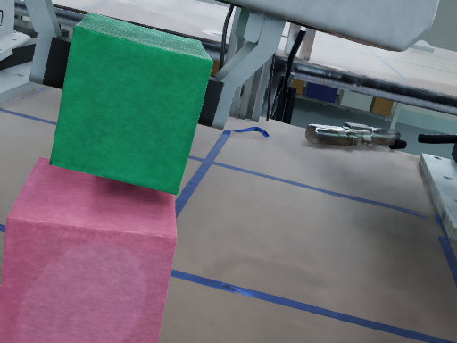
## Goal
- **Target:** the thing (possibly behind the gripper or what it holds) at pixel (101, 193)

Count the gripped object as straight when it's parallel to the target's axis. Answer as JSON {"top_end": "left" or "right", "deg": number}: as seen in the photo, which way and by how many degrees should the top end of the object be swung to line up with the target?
{"top_end": "left", "deg": 6}
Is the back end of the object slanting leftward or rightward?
It slants rightward.
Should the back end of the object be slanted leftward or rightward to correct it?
It should be slanted leftward.
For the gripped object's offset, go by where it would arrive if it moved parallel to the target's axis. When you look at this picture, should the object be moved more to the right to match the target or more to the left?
left
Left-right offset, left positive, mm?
-4 mm
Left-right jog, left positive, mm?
4 mm
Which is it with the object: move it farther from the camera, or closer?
Move it closer to the camera, 10 mm.
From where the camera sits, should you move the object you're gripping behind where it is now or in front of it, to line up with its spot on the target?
In front
